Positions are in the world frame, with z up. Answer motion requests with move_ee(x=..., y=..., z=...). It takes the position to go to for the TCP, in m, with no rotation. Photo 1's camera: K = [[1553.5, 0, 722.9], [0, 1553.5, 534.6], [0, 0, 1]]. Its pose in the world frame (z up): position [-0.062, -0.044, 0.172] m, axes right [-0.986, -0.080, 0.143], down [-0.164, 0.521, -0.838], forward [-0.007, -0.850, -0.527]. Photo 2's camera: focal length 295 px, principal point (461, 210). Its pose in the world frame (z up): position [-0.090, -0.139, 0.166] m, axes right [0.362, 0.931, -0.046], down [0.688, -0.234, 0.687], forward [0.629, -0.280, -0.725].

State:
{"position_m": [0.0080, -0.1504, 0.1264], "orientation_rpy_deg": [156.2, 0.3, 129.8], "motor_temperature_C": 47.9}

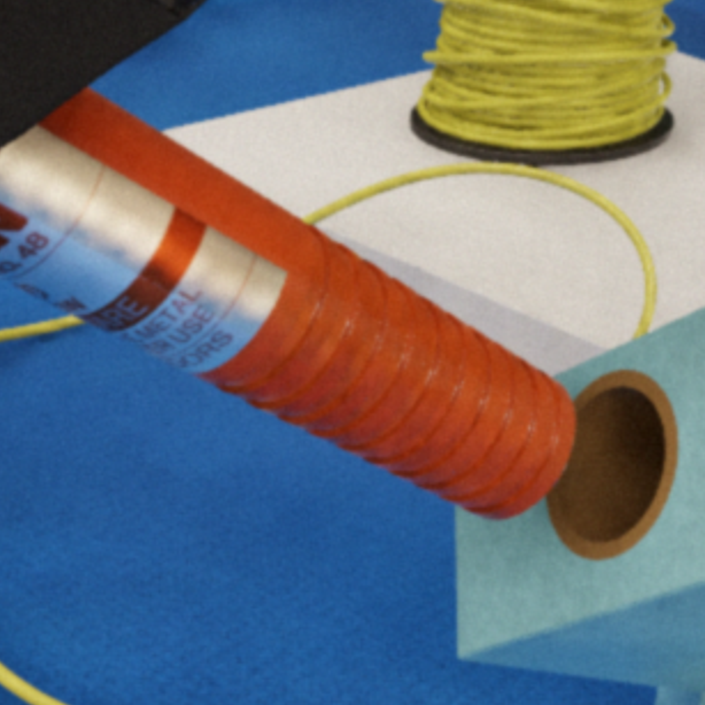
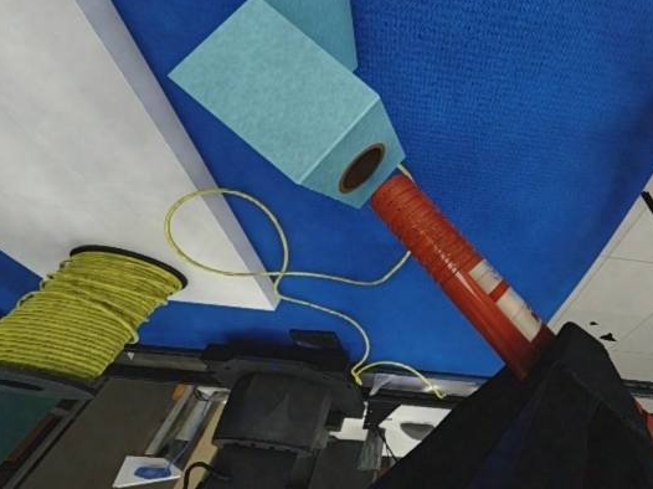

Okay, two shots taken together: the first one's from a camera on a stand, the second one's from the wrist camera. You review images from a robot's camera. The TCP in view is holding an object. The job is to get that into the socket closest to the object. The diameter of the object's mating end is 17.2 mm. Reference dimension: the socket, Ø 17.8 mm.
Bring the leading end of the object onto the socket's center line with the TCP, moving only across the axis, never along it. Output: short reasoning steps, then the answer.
Now at [0.0080, -0.1504, 0.1264]
Move by [-0.0017, 0.0010, 0.0015]
x: 0.0080 - 0.0017 = 0.0063
y: -0.1504 + 0.0010 = -0.1494
z: 0.1264 + 0.0015 = 0.1279
=> move_ee(x=0.0063, y=-0.1494, z=0.1279)
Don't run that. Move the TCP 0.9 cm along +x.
move_ee(x=0.0170, y=-0.1504, z=0.1264)
